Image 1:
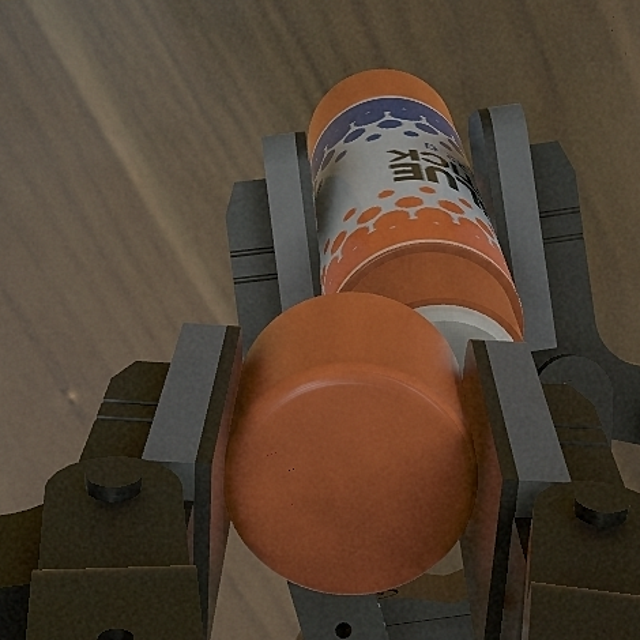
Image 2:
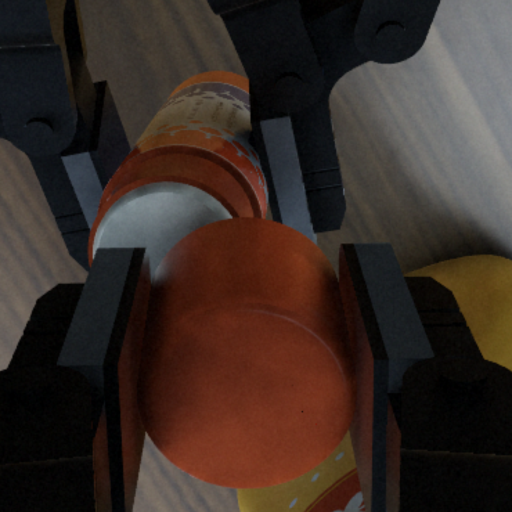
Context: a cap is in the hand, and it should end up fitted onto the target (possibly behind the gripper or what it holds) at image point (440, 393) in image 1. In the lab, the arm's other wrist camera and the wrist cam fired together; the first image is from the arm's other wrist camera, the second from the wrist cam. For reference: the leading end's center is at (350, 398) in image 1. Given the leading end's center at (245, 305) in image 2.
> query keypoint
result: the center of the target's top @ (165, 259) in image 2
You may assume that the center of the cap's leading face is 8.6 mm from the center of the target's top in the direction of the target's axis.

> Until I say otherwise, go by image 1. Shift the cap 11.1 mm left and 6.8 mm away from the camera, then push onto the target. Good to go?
Not yet. That move goes the wrong way. Swing the cap's tail end 2.6° right and 8.2° away from the camera, pivoting on its leading end. Move the cap 11.1 mm right and 6.8 mm away from the camera. Then push it straight on.
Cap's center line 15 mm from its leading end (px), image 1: (350, 450)
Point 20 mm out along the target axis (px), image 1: (461, 478)
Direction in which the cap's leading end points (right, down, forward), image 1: [-0.02, -0.35, 0.94]
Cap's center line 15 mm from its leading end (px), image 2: (246, 359)
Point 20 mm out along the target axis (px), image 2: (145, 307)
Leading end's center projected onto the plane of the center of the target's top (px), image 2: (248, 284)
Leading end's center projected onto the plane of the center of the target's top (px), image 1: (346, 364)
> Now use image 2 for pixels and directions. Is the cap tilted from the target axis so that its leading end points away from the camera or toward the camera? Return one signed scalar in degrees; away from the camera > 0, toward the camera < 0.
-5.7
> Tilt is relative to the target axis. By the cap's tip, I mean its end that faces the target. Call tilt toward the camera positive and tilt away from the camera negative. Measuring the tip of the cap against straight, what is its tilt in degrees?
+5.7°
